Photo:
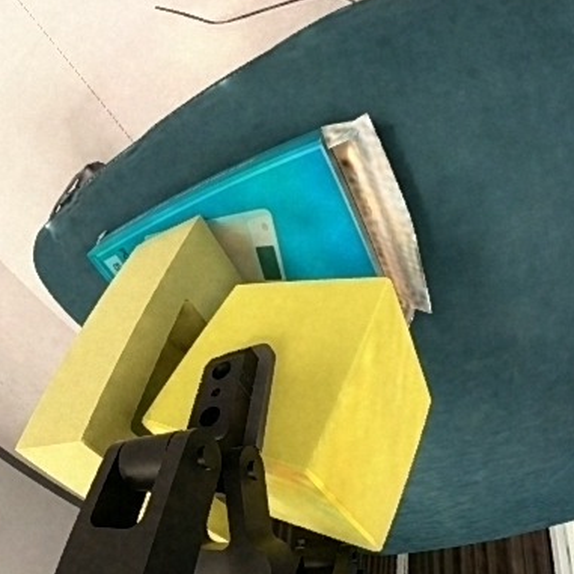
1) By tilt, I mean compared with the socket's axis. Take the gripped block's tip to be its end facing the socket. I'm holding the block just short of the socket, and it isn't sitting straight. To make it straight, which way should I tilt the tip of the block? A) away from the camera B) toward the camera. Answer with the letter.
B
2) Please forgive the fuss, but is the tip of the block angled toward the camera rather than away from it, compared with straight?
No
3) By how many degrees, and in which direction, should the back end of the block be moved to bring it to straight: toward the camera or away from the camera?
13°, away from the camera
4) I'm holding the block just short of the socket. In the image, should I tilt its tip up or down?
Down
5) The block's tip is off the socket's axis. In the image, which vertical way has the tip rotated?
Up
